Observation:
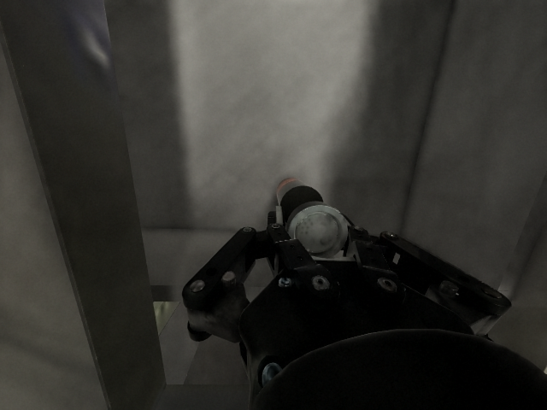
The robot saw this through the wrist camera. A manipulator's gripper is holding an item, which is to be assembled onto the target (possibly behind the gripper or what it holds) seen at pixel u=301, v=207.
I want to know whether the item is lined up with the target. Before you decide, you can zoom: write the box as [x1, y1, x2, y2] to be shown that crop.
[240, 160, 360, 280]
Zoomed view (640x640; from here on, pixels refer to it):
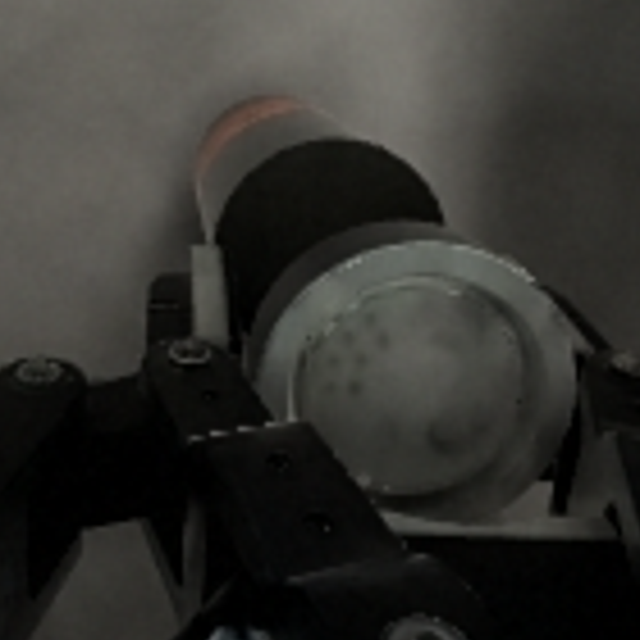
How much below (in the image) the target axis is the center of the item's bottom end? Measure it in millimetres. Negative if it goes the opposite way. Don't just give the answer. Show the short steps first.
Leading end at (392, 361), target at (330, 254)
Gap along the axis ≈ 33.6 mm
Pushed straight on, it lands at (346, 289)
Its miss has a component of 34.7 px down in the image
Scale that way ≈ 5.56 px/mm
Offset = 34.7 / 5.56 = 6.2 mm
Answer: 6.2
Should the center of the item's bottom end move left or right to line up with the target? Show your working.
Leading end at (392, 361), target at (330, 254)
Gap along the axis ≈ 33.6 mm
Pushed straight on, it lands at (346, 289)
Its miss has a component of 17.9 px right
Scale that way ≈ 5.81 px/mm
Offset = 17.9 / 5.81 = 3.1 mm
Answer: Left
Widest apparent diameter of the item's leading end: 294 px
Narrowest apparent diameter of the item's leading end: 267 px
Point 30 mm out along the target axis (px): (366, 310)
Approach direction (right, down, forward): [-0.02, -0.25, 0.97]
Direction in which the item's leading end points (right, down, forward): [-0.02, -0.25, 0.97]
